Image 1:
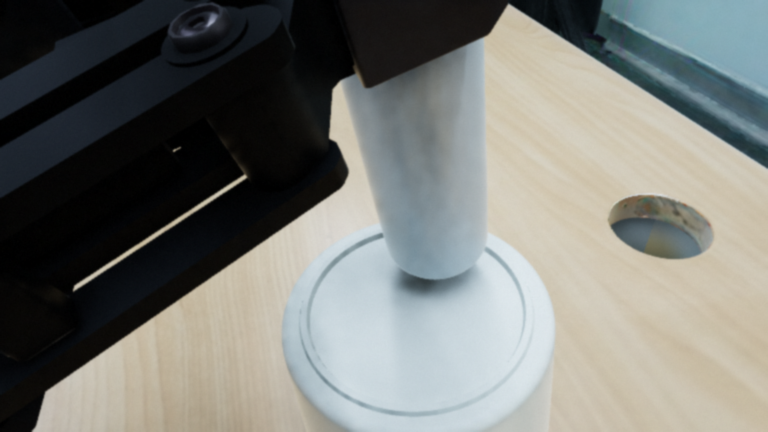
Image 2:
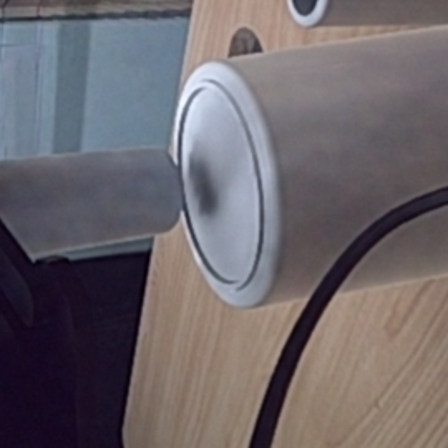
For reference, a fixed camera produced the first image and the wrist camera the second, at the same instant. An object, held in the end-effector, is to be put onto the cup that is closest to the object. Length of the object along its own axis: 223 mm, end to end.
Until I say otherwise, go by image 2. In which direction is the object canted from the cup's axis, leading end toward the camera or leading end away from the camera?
away

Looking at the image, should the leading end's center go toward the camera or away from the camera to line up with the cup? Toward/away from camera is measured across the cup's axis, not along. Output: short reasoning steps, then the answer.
Image 2: leading end at (163, 189), cup at (216, 183)
Image 1: leading end at (436, 239), cup at (414, 305)
Let g be the gap along the axis, d the offset away from image 2's camera, and s the offset downward in image 2
s ≈ -0.5 mm
In image 2 it looks 14.9 mm out along the axis: 0.92 g + 0.39 d = 14.9
In image 1 it looks 6.8 mm across the axis (right is positive): 0.49 d - 0.87 s = 6.8
Solving: g = 10.7 mm, d = 13.0 mm
=> toward
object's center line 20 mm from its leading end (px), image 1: (428, 184)
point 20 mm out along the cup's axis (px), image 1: (409, 247)
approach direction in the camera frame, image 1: [0.10, 0.74, 0.66]
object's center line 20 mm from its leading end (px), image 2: (96, 197)
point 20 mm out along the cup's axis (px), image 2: (144, 193)
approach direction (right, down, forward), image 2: [0.93, -0.08, 0.36]
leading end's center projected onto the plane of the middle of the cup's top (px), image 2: (198, 184)
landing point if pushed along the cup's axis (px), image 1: (437, 268)

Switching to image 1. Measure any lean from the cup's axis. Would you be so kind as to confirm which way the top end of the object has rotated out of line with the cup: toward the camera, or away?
Toward
